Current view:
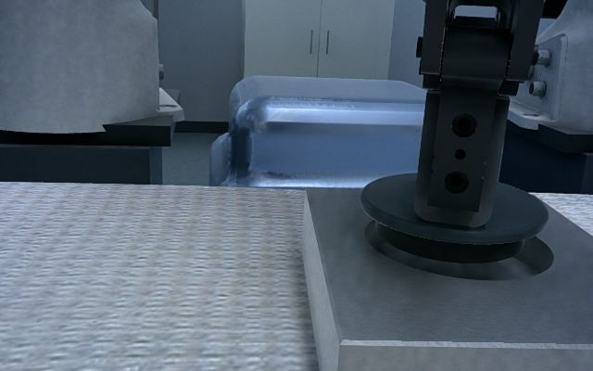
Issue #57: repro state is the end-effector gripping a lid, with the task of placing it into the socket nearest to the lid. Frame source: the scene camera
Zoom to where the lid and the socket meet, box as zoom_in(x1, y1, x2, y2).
zoom_in(233, 11, 593, 371)
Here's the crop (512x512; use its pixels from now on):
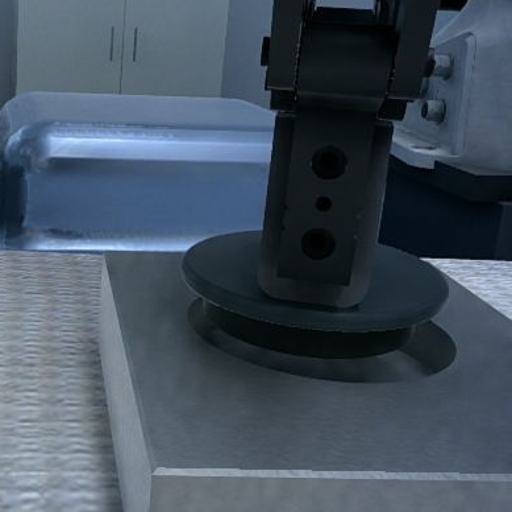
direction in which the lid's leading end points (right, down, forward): [-0.03, 0.95, 0.30]
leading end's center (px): (305, 315)
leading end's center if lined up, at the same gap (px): (318, 314)
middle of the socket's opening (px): (317, 326)
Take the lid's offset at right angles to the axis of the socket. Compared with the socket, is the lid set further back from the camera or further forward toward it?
Further forward
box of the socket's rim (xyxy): [187, 283, 456, 383]
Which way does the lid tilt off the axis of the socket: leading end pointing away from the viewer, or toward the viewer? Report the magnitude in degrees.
away, 1°
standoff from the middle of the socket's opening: 3 mm
